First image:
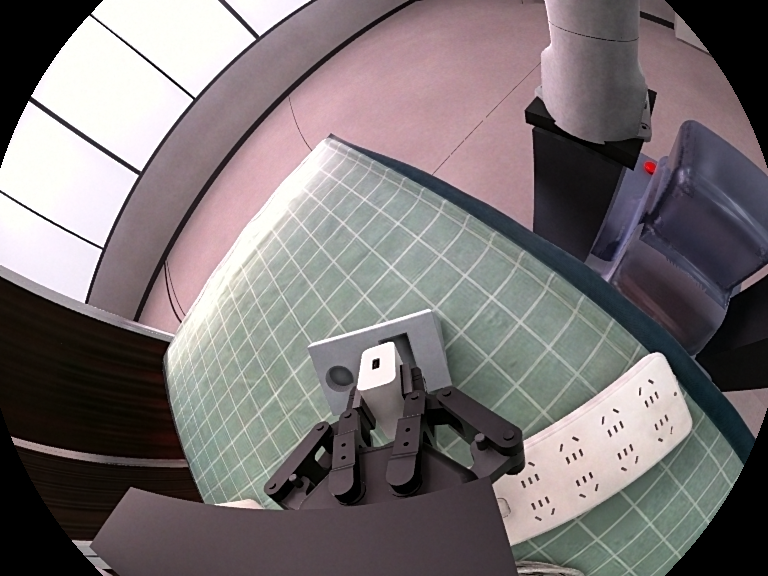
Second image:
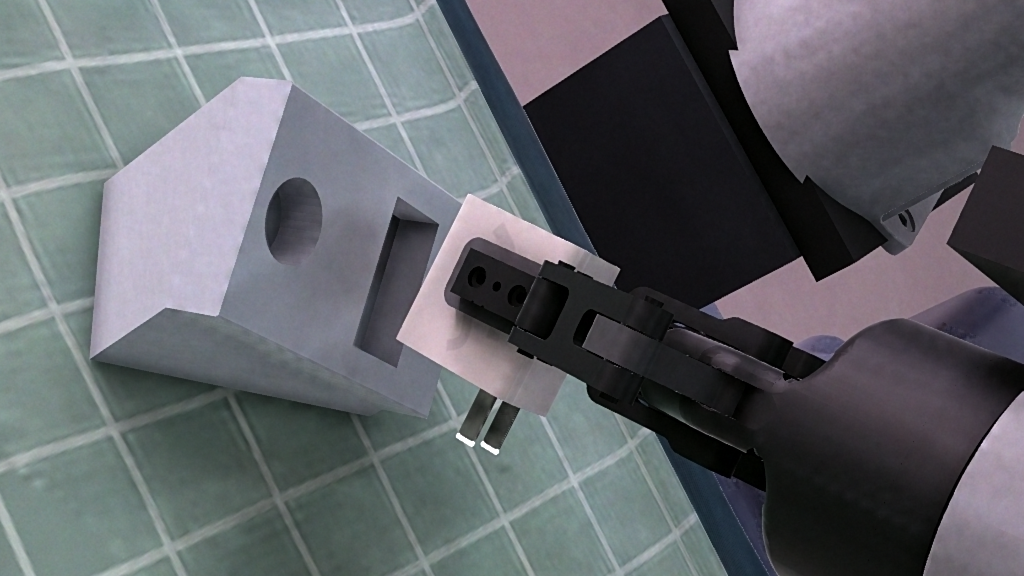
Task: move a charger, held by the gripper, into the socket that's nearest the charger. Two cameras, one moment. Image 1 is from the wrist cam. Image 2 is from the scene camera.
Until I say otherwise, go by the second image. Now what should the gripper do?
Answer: Tilt the charger's back end 14.9° up in the image and 7.4° farther from the camera, pivoting on its leading end. Roll it 4.2° clockwise, as seen from its back end. Shift the charger 5 mm down in the image and 7 mm farther from the camera. Then push it straight in.
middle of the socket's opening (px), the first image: (400, 362)
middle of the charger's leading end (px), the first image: (389, 370)
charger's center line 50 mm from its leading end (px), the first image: (390, 413)
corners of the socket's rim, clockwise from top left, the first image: (377, 340), (406, 332), (422, 383), (394, 391)
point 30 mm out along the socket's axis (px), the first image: (401, 373)
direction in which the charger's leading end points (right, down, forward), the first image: [0.01, -0.31, 0.95]
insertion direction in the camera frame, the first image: [0.04, -0.03, 1.00]
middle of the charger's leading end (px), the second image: (449, 273)
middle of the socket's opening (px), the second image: (397, 283)
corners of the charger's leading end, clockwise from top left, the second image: (465, 191), (505, 213), (434, 353), (392, 336)
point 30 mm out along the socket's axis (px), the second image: (475, 295)
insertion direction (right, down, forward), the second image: [-0.84, -0.13, 0.52]
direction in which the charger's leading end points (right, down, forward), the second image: [-0.70, -0.37, 0.61]
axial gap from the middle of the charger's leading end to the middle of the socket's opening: 24 mm
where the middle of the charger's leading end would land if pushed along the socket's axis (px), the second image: (386, 264)
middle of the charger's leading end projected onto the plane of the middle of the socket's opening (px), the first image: (390, 361)
